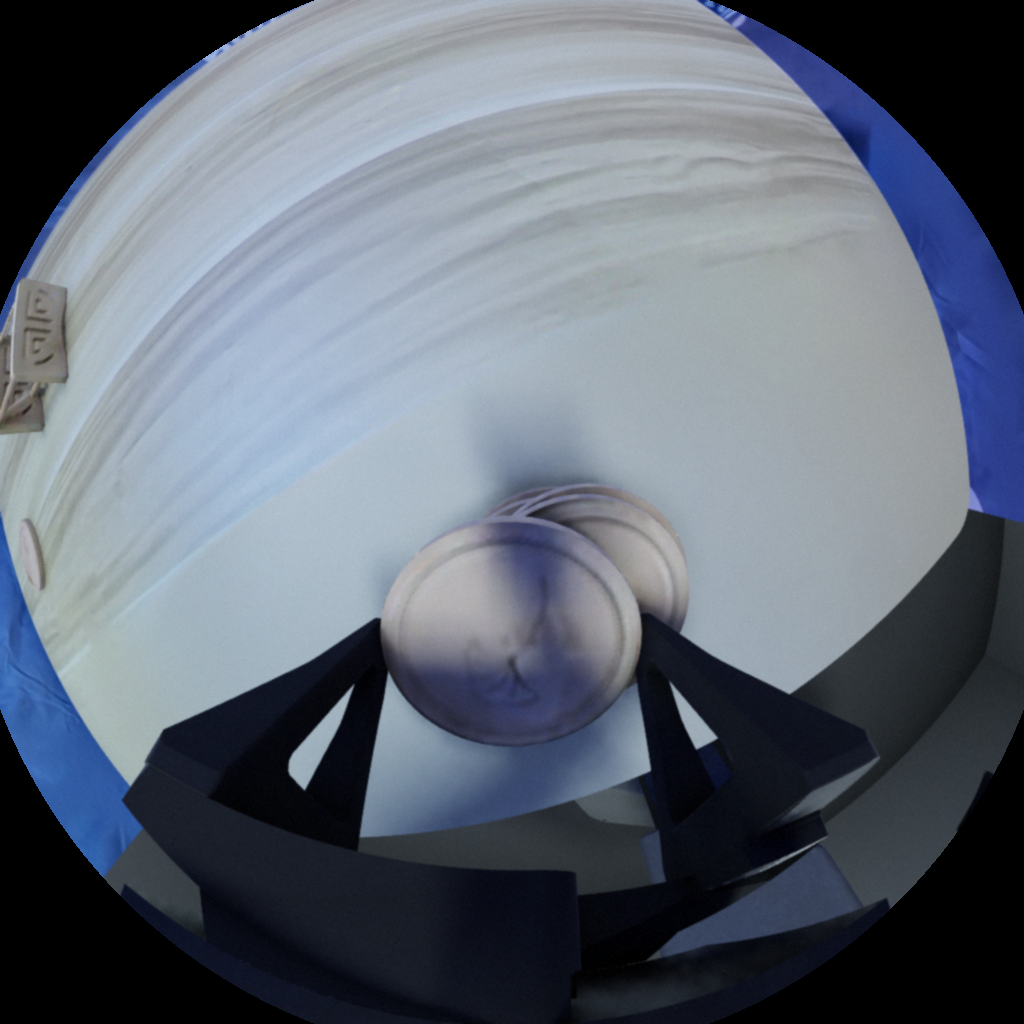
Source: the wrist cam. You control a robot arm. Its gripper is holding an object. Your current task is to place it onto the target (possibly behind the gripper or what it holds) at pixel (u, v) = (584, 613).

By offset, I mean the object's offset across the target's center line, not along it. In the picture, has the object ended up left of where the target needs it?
Yes
